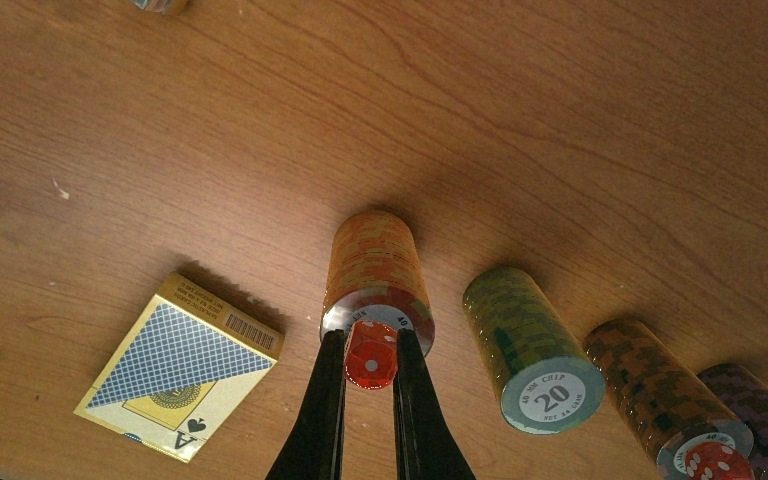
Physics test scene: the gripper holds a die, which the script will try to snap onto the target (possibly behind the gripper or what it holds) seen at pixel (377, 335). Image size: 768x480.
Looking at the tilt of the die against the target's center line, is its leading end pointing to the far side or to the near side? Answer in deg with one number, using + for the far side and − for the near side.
+15
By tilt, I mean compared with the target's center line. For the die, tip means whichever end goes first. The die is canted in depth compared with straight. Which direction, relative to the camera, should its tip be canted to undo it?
Toward the camera
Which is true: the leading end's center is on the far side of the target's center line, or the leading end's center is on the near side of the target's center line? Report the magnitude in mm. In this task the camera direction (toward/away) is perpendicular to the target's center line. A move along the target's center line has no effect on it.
Far side, 0.1 mm
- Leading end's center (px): (370, 343)
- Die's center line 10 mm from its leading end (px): (371, 356)
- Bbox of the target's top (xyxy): [319, 285, 435, 379]
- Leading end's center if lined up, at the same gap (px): (378, 342)
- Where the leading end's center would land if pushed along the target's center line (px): (370, 335)
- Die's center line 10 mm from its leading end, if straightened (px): (370, 363)
